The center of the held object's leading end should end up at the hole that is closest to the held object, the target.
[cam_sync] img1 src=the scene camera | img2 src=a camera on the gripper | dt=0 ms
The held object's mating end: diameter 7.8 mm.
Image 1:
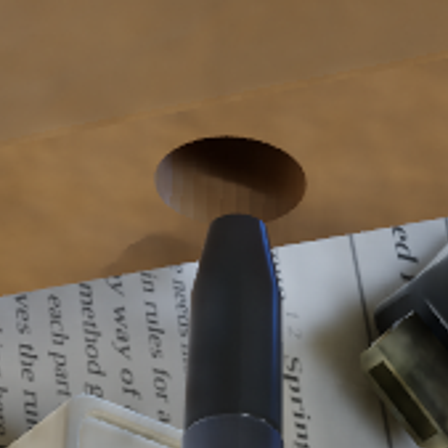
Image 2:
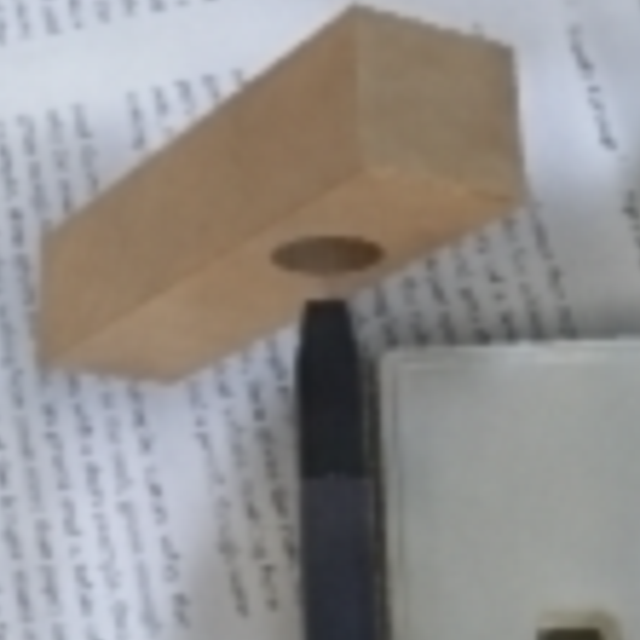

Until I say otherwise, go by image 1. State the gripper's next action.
Move the held object 1.9 mm to the far side. Then slide it straight in.
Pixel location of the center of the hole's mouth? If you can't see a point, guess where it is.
(230, 182)
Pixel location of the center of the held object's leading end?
(238, 221)
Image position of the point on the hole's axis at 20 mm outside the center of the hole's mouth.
(222, 376)
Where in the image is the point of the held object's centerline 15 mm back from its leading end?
(234, 370)
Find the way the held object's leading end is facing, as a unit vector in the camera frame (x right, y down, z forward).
[0.08, -0.77, 0.63]
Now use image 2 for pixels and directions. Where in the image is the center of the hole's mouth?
(327, 256)
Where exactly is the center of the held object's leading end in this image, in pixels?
(324, 296)
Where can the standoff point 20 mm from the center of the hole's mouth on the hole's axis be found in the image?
(333, 425)
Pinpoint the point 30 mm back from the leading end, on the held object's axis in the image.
(337, 563)
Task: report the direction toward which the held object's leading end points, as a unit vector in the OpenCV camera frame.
[-0.04, -0.93, 0.37]
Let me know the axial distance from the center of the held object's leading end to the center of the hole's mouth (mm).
5.5 mm
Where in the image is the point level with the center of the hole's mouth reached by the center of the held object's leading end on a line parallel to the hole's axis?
(323, 250)
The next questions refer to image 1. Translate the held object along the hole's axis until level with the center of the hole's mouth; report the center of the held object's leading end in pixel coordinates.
(240, 169)
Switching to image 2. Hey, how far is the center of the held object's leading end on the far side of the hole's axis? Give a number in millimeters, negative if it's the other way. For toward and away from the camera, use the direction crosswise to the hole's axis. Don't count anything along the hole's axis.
-2.0
